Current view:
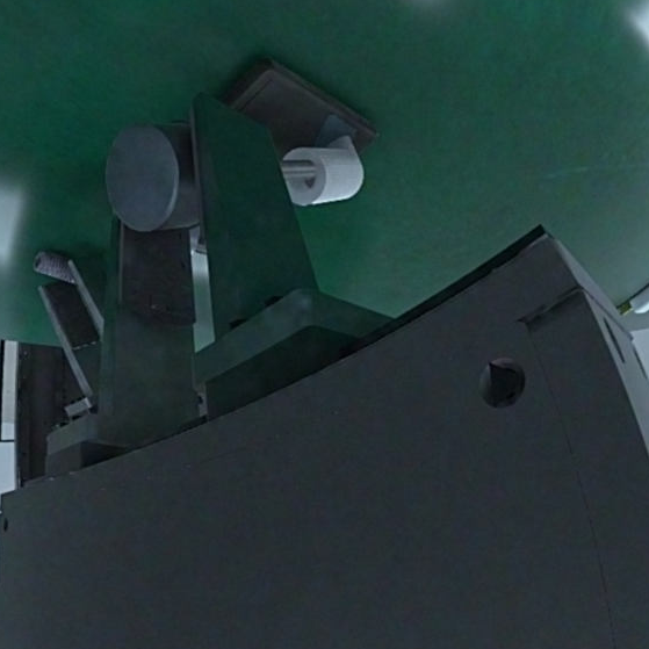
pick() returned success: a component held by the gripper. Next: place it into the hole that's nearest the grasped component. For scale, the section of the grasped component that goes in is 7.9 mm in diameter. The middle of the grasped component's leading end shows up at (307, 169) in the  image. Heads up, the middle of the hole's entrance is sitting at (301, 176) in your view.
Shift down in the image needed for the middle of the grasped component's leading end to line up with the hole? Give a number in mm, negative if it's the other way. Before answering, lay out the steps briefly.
Leading end at (307, 169), hole at (301, 176)
Gap along the axis ≈ 0.4 mm
Pushed straight in, it lands at (307, 169)
Its miss has a component of 6.7 px up in the image
Scale that way ≈ 2.43 px/mm
Offset = 6.7 / 2.43 = 2.8 mm
So: 2.8
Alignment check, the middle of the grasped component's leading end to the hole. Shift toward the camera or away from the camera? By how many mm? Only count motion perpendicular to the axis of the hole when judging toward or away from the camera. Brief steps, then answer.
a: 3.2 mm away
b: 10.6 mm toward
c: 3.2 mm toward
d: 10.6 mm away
Leading end at (307, 169), hole at (301, 176)
Gap along the axis ≈ 0.4 mm
Pushed straight in, it lands at (307, 169)
Its miss has a component of 6.7 px toward the camera
Scale that way ≈ 2.09 px/mm
Offset = 6.7 / 2.09 = 3.2 mm
So: a
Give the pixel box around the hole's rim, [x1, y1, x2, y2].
[287, 160, 315, 192]
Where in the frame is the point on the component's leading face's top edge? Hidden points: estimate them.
(306, 159)
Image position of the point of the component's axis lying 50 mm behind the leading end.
(233, 172)
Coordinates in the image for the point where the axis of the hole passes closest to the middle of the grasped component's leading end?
(301, 176)
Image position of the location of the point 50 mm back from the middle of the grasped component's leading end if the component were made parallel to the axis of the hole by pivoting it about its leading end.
(232, 172)
